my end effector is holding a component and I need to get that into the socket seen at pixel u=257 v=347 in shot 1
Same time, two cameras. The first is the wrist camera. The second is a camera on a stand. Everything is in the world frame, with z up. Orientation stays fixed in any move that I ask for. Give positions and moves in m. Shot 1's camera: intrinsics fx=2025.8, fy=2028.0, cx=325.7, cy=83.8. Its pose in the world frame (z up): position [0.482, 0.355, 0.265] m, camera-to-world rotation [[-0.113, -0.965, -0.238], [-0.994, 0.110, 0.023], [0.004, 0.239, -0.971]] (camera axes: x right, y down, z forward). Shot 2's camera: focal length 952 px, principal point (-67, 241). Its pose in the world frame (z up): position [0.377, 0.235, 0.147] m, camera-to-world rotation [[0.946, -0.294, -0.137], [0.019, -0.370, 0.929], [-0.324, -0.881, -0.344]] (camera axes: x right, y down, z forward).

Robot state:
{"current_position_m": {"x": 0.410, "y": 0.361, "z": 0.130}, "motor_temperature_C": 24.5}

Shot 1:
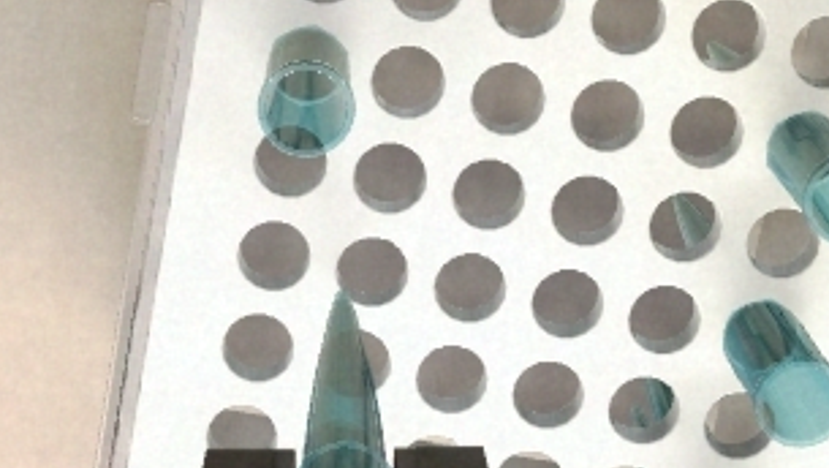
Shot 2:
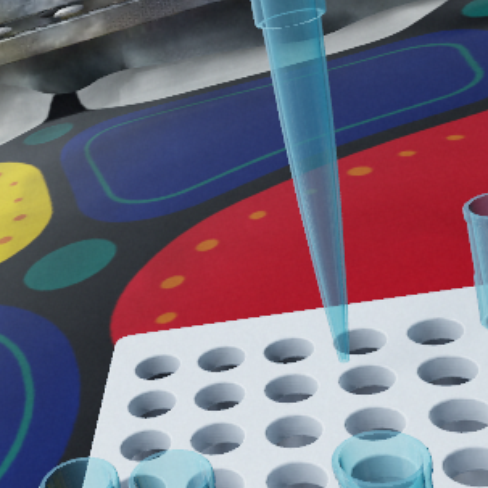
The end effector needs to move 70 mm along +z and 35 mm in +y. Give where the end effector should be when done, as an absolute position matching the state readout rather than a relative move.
{"x": 0.410, "y": 0.396, "z": 0.200}
